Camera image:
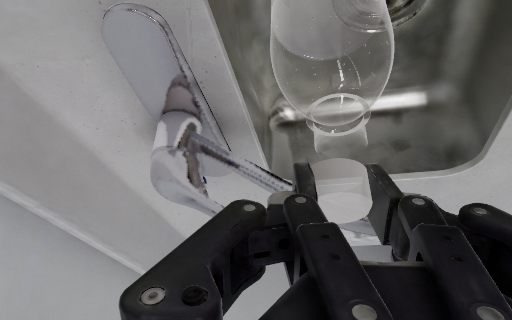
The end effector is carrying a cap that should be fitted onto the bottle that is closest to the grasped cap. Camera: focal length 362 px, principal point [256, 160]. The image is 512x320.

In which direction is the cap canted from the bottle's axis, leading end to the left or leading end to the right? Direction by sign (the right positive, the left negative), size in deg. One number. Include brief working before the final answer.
Leading end at [335, 176]
10 mm back along its center line: [337, 194]
If it were straight, that would be at [336, 195]
The difference has a component of 0.3 px to the right
At about 2.23 px/mm, that's 0.3 / 2.23 = 0.1 mm
Its back end leans asin(0.1 / 10) = 1° that way, so its leading end points to the left
Answer: -1
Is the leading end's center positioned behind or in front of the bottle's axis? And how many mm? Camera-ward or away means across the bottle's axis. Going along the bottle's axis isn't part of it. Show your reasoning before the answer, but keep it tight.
Leading end at [335, 176], bottle at [337, 118]
Gap along the axis ≈ 34.5 mm
Pushed straight on, it lands at [329, 119]
Its miss has a component of 0.3 px away from the viewer
Scale that way ≈ 1.2 px/mm
Offset = 0.3 / 1.2 = 0.2 mm
Answer: 0.2 mm behind
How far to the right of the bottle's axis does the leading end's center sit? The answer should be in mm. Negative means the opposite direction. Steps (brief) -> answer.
Leading end at [335, 176], bottle at [337, 118]
Gap along the axis ≈ 34.5 mm
Pushed straight on, it lands at [329, 119]
Its miss has a component of 8.3 px to the left
Scale that way ≈ 1.96 px/mm
Offset = 8.3 / 1.96 = 4.2 mm
Answer: -4.2
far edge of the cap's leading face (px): [337, 192]
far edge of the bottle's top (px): [339, 136]
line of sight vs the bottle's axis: 51 degrees
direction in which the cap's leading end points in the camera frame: [0.03, -0.81, 0.58]
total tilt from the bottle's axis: 3 degrees
